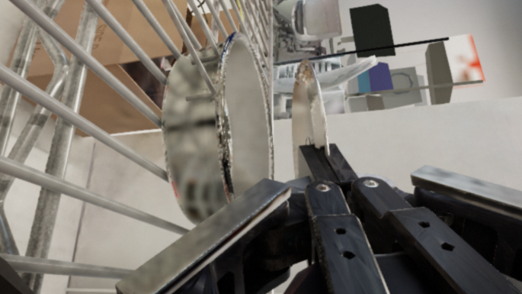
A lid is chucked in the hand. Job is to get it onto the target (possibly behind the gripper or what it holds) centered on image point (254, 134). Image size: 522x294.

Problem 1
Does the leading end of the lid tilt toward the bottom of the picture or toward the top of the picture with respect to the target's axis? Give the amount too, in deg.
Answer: up, 1 degree
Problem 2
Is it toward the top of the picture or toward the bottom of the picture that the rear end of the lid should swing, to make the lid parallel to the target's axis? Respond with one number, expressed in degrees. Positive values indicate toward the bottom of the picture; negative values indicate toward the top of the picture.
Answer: -1
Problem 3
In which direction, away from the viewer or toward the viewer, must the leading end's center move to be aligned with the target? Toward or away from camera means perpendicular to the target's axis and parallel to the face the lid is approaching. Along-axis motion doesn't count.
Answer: toward
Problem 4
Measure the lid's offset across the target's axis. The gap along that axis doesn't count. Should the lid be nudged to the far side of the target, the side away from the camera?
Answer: No
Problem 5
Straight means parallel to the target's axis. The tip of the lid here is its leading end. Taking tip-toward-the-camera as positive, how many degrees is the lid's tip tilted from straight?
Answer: 14 degrees
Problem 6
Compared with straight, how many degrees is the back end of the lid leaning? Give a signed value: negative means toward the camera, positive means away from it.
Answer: +14°
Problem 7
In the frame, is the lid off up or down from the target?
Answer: down
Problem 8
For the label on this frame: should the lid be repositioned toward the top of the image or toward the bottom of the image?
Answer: Top
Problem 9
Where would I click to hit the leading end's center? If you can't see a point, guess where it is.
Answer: (302, 154)
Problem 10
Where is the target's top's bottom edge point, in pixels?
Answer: (262, 237)
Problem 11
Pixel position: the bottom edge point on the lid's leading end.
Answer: (307, 236)
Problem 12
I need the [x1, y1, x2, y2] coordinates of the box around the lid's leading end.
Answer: [291, 73, 317, 238]
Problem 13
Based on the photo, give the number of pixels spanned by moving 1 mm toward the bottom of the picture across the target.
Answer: 2.0
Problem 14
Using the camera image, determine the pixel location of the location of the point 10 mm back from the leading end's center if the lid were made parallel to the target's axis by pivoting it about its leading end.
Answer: (321, 153)
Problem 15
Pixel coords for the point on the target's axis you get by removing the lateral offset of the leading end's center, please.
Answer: (295, 131)
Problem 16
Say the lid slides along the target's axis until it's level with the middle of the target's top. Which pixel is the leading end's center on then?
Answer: (264, 157)
